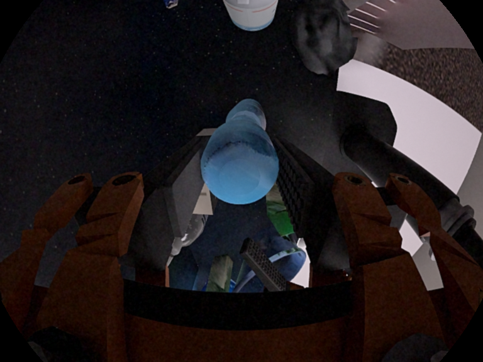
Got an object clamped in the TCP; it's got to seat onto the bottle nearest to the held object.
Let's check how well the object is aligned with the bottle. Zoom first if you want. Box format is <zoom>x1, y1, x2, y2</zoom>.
<zoom>180, 90, 310, 220</zoom>
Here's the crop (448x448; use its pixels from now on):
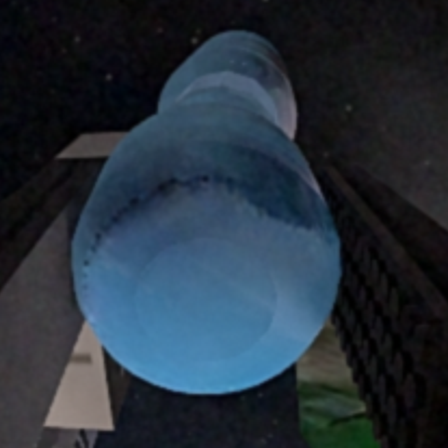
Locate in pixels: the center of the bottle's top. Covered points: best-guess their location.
[218, 146]
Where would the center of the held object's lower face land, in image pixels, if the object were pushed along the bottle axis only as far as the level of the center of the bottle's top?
[227, 132]
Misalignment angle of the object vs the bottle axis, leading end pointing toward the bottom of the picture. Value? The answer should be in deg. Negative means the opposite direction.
-0.9
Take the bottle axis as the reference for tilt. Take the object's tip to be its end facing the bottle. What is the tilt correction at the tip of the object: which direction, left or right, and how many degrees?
Right, 4.8°
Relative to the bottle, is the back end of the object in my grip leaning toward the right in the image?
Yes
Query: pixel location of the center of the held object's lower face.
[206, 211]
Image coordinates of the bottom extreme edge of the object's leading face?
[207, 308]
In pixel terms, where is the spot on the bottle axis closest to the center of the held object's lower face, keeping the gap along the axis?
[194, 231]
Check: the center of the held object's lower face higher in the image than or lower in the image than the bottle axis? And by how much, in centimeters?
0.4 cm higher
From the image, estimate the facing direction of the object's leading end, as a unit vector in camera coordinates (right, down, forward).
[0.00, -0.50, 0.86]
